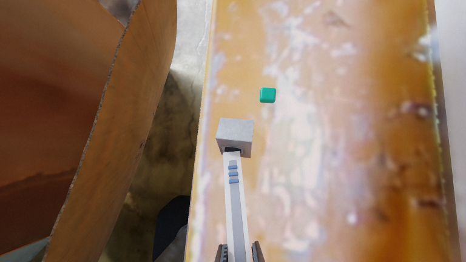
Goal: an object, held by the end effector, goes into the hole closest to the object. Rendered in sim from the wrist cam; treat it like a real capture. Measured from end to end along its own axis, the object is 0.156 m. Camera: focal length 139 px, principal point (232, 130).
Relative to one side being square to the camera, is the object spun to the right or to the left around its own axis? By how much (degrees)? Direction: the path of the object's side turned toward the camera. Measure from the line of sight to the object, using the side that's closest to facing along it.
Can't tell exactly from this view: probably between 10 deg left and 18 deg right. A closer look or another angle would help.
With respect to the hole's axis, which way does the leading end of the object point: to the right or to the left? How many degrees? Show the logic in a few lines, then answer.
Leading end at (231, 153)
50 mm back along its center line: (235, 201)
If it were straight, that would be at (223, 201)
The difference has a component of 12.3 px to the right
At about 1.05 px/mm, that's 12.3 / 1.05 = 11.7 mm
Its rear end leans asin(11.7 / 50) = 14° that way, so its leading end points to the left
Answer: Left, 14 deg
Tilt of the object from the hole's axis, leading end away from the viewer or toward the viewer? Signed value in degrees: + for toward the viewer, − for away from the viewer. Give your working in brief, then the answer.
If it were straight, the object would be seen about 68° from end-on
It's seen about 66° from end-on
Its rear end leans 68 - 66 = 2° toward the viewer, so its leading end points away from the viewer
Answer: -2
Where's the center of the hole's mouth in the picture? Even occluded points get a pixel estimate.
(232, 150)
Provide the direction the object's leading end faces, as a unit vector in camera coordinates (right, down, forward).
[-0.08, -0.84, 0.54]
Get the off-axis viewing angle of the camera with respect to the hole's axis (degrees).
66 deg
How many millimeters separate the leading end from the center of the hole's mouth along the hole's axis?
5.0 mm
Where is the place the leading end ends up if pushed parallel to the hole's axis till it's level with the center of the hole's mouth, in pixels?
(232, 149)
